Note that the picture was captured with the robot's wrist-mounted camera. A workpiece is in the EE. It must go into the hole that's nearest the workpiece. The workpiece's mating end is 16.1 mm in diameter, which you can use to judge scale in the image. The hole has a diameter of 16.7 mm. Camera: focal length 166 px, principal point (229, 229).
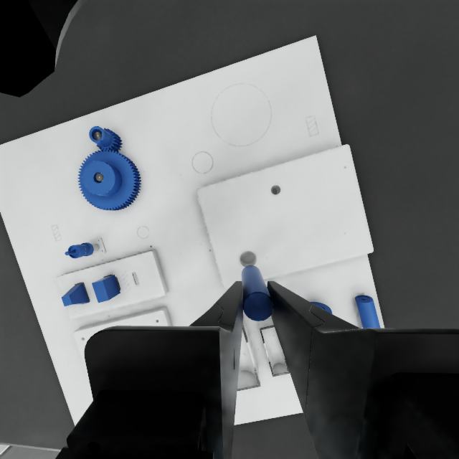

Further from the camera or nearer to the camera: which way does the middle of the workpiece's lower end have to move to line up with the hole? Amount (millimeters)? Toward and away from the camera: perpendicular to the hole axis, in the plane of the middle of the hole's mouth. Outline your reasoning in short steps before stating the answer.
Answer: Leading end at (251, 274), hole at (248, 259)
Gap along the axis ≈ 31.1 mm
Pushed straight in, it lands at (248, 264)
Its miss has a component of 4.8 px further from the camera
Scale that way ≈ 0.98 px/mm
Offset = 4.8 / 0.98 = 4.9 mm
=> nearer, 4.9 mm
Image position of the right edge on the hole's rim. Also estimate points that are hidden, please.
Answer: (256, 257)
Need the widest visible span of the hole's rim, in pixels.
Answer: 17 px
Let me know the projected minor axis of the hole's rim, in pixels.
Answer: 16 px
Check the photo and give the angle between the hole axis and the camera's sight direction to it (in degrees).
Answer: 14 degrees
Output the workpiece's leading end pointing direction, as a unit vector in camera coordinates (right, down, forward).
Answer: [0.05, -0.06, 1.00]
